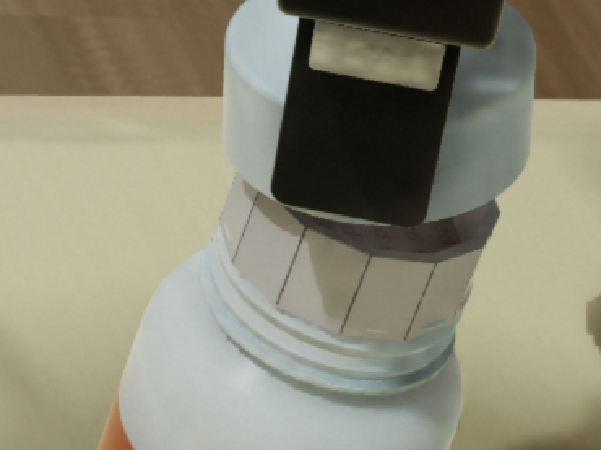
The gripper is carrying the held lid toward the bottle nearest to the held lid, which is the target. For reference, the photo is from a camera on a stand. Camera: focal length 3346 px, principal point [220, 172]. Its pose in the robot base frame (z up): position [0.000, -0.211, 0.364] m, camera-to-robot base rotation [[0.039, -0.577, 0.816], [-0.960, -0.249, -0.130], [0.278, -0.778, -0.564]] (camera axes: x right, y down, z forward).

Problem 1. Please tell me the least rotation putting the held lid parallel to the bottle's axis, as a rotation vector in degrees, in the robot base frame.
[15, -2, 0]

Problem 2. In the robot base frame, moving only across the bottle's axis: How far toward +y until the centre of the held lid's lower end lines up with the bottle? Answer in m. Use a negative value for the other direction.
-0.002

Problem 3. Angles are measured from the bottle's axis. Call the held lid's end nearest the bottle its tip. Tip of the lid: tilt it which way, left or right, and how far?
15° to the left

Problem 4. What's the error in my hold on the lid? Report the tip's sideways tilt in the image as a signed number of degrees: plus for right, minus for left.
15°

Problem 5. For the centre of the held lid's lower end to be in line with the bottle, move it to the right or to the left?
Right

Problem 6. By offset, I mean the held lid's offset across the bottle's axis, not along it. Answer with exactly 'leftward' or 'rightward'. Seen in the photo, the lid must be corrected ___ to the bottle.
rightward

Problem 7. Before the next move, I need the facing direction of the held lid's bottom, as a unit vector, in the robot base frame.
[-0.03, -0.27, -0.96]

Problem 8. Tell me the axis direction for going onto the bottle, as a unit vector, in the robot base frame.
[0.00, 0.00, -1.00]
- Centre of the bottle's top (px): [374, 177]
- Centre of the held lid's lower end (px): [375, 139]
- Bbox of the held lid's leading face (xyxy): [221, 58, 529, 226]
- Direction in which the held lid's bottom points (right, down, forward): [-0.01, 0.83, 0.55]
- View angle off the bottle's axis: 57°
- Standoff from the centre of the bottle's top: 0.007 m
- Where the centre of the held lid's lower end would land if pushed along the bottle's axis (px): [361, 176]
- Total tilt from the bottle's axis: 16°
